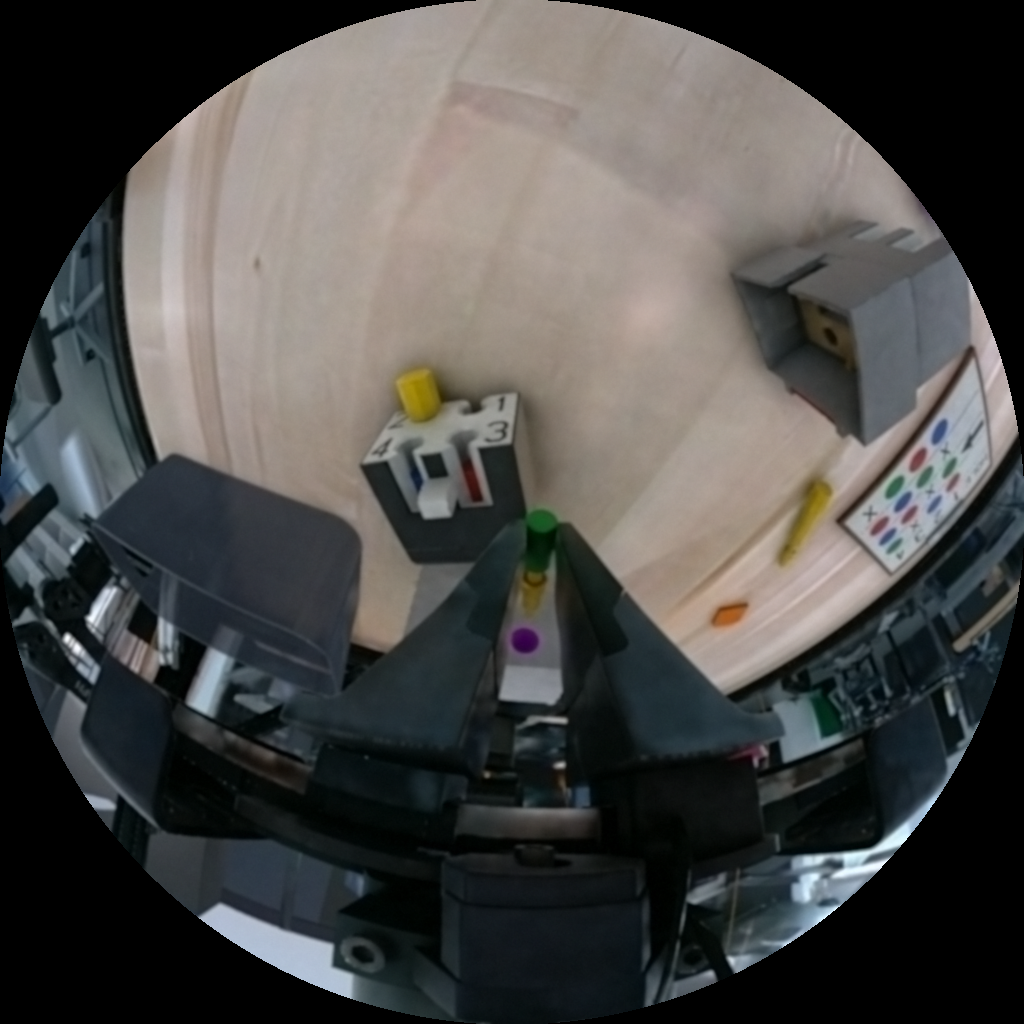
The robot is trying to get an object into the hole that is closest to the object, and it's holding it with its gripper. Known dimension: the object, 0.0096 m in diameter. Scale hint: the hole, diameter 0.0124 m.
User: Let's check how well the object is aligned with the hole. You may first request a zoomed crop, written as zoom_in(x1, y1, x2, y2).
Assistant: zoom_in(470, 540, 600, 670)
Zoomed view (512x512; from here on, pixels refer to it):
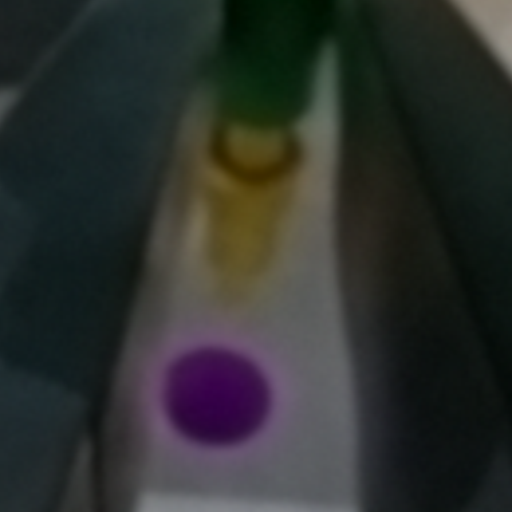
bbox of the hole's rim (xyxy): [164, 350, 267, 442]
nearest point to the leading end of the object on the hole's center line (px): (245, 292)
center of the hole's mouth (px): (215, 396)
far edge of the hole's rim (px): (228, 352)
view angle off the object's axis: 30°
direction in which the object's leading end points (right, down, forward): [-0.03, 0.73, 0.68]
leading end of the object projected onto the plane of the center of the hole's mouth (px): (204, 408)
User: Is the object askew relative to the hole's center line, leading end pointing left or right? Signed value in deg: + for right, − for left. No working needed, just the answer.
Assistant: 4
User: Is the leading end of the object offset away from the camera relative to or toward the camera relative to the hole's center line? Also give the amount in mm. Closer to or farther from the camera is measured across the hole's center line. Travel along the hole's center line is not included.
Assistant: toward, 2.0 mm
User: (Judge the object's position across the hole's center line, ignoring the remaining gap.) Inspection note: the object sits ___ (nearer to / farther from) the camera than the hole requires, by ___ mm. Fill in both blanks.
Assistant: Nearer to, 2.0 mm
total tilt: 4°
